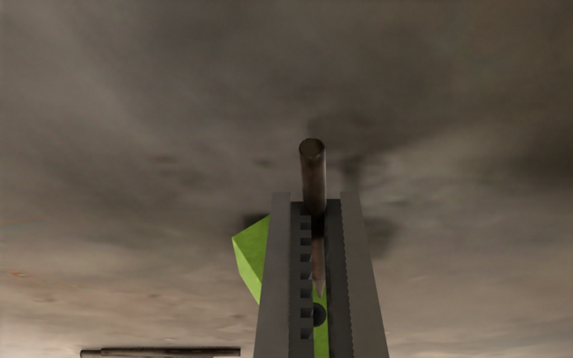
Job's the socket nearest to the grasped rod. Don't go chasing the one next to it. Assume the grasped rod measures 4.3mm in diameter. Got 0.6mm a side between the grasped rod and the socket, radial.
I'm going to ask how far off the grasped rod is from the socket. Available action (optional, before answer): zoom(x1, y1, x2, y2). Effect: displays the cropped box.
zoom(280, 240, 390, 350)
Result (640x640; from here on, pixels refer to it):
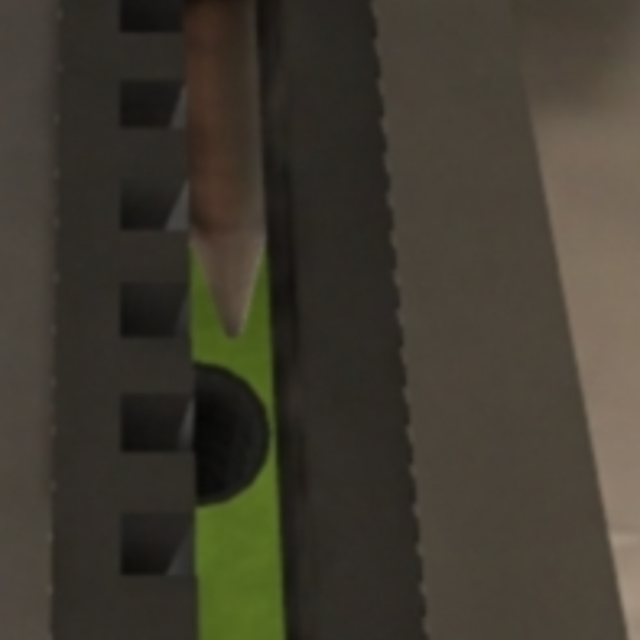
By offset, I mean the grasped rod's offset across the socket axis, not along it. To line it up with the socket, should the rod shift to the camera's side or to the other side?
the camera's side
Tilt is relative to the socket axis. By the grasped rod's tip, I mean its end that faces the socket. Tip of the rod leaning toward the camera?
Yes
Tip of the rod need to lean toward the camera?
No
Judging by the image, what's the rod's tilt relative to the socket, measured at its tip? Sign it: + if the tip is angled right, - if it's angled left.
5°
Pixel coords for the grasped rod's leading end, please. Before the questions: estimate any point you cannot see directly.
[232, 330]
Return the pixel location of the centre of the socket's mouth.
[197, 433]
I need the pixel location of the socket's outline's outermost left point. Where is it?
[134, 422]
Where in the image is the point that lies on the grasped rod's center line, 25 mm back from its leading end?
[219, 80]
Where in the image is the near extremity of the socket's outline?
[187, 496]
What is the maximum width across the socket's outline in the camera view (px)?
129 px
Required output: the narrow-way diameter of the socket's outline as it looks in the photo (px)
123 px
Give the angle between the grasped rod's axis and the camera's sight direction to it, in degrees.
22°
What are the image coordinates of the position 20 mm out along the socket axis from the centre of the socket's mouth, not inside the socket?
[217, 301]
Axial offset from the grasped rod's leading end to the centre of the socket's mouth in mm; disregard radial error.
Unclear from nearly end-on: about 0 to 17 mm. A side view would help.
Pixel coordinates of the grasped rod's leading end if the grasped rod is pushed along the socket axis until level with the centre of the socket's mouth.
[228, 355]
